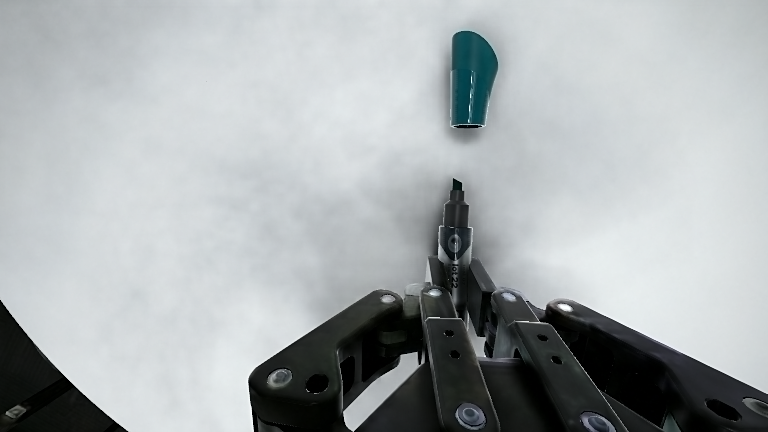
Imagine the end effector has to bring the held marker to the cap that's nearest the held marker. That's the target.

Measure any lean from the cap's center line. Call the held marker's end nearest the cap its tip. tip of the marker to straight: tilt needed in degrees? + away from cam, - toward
-8°

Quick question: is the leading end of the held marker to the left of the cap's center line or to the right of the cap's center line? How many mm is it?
Left, 4.1 mm

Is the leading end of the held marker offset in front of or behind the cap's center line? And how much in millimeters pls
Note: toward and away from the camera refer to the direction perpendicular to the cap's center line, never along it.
Hard to tell from this view: somewhere between 3.0 mm in front and 13.0 mm behind. I'd look again from closer, or from another side.

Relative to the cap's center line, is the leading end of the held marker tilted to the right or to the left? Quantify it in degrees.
Left, 1°

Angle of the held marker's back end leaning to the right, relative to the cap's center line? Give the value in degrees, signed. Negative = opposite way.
1

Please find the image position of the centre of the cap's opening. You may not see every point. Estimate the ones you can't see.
(467, 126)

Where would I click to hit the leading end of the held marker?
(456, 178)

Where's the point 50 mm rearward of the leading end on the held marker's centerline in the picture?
(452, 277)

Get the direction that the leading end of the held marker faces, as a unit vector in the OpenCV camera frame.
[0.04, -1.00, -0.02]

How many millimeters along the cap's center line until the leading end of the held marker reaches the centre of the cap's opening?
25.1 mm

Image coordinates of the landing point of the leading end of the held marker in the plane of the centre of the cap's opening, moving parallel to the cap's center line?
(459, 126)
